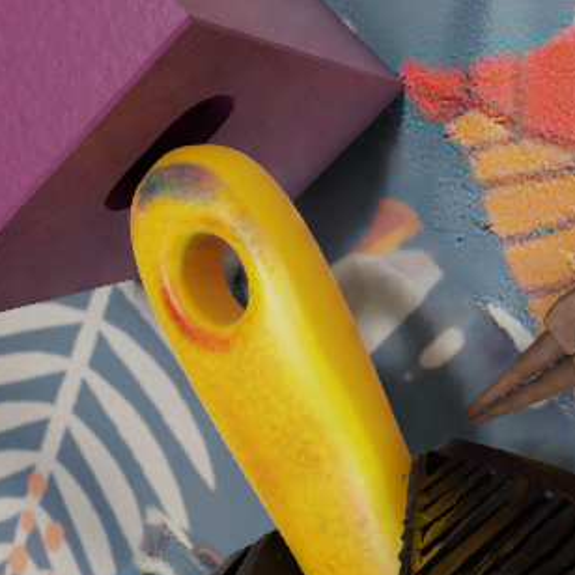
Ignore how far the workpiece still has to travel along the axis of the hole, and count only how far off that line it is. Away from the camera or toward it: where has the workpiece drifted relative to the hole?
Toward it

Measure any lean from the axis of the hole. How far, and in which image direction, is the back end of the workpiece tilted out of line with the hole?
15° to the left

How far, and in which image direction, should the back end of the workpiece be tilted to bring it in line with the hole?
15° to the right

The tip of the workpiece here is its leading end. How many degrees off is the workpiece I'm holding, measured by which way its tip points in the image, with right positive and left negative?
15°
